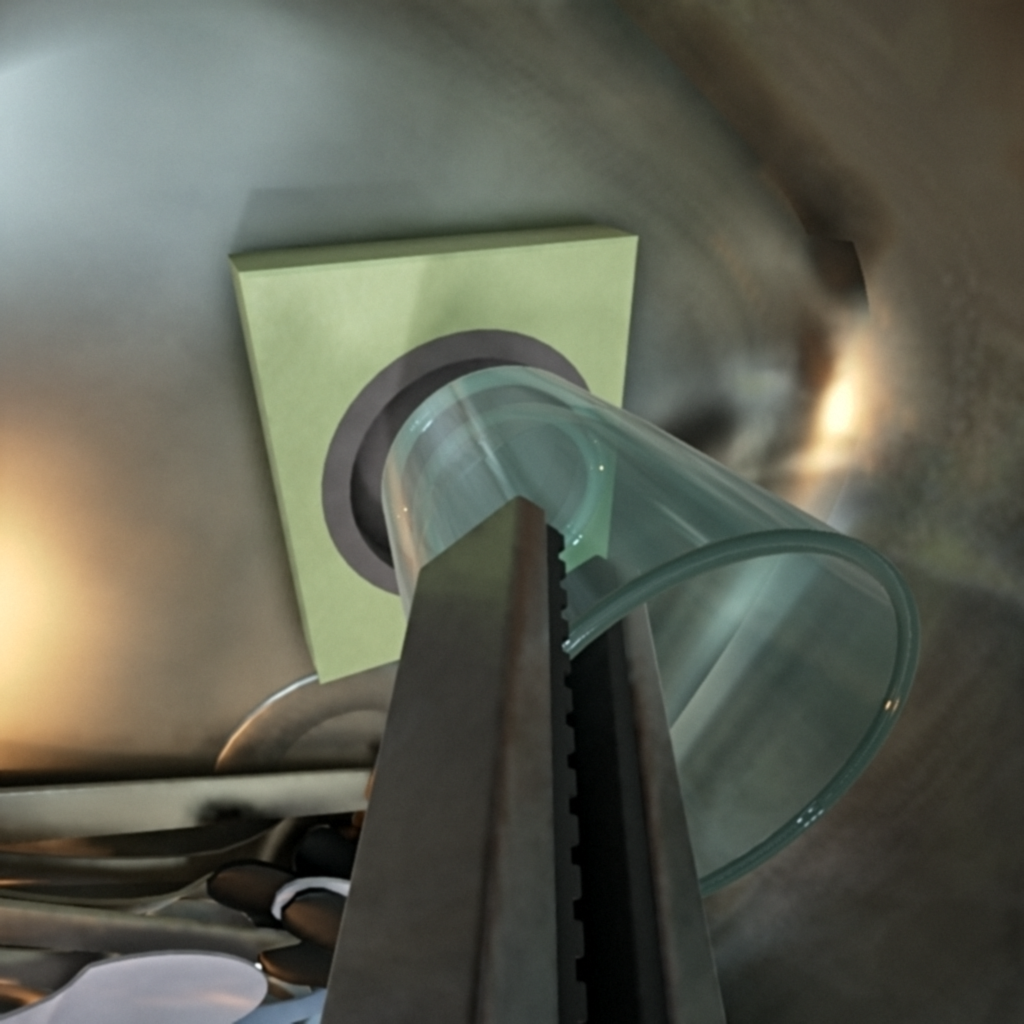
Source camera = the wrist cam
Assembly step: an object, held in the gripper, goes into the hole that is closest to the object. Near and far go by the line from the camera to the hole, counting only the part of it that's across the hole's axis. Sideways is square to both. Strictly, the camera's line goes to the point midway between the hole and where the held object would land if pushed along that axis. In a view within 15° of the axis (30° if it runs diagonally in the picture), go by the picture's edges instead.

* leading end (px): (497, 477)
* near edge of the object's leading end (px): (425, 396)
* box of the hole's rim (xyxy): [349, 357, 578, 580]
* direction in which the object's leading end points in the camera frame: [-0.34, -0.47, 0.81]
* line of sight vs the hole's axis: 35.9°
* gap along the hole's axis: 4.6 mm
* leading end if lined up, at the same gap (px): (479, 485)
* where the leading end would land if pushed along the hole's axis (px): (489, 470)

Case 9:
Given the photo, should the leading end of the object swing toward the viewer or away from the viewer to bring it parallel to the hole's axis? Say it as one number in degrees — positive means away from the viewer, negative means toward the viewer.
-4.9

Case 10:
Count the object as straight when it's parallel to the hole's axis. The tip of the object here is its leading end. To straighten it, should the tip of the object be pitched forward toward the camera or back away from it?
The tip should be pitched forward toward the camera.

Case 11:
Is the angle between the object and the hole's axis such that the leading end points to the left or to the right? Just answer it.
right

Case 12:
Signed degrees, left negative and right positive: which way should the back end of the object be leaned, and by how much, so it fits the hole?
+3.6°
